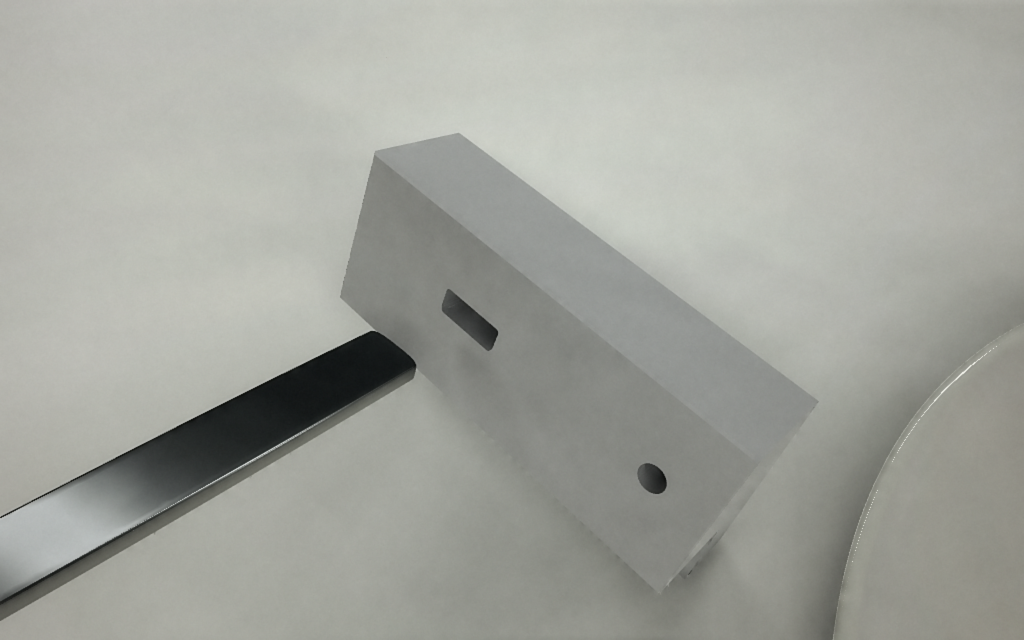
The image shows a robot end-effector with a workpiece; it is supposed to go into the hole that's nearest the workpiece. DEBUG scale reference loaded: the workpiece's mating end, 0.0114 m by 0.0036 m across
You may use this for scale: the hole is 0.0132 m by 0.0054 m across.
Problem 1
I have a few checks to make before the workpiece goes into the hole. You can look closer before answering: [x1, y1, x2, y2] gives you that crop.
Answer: [110, 160, 530, 580]
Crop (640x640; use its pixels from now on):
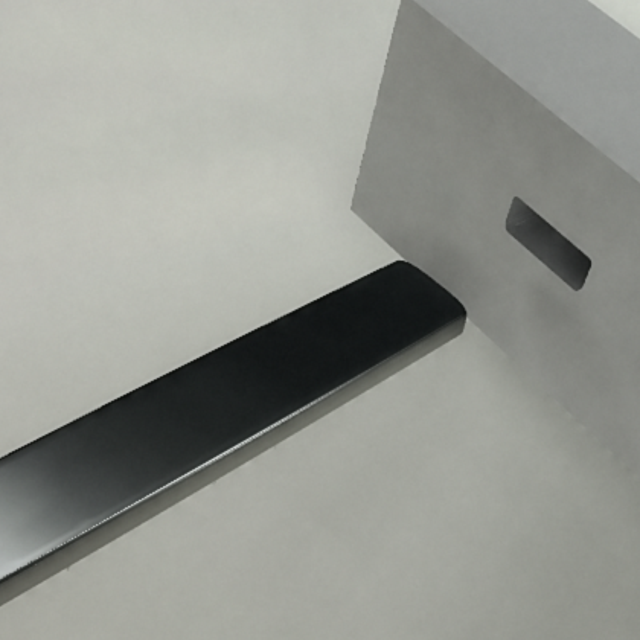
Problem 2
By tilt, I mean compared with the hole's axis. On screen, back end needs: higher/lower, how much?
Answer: Higher, 4°
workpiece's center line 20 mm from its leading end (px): [291, 373]
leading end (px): [435, 293]
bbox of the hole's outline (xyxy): [503, 194, 593, 294]
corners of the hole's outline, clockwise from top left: [514, 194], [593, 261], [579, 294], [503, 228]
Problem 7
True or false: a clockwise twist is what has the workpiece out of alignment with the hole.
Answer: False
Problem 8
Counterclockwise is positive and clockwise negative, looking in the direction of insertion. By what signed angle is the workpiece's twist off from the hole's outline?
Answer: +3°
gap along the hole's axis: 15.8 mm
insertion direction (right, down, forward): [0.63, -0.31, 0.71]
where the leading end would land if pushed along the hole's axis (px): [532, 248]
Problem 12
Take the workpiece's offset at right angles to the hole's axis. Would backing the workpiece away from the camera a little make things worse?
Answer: Yes
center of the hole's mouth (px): [546, 244]
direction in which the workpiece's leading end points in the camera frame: [0.61, -0.37, 0.70]
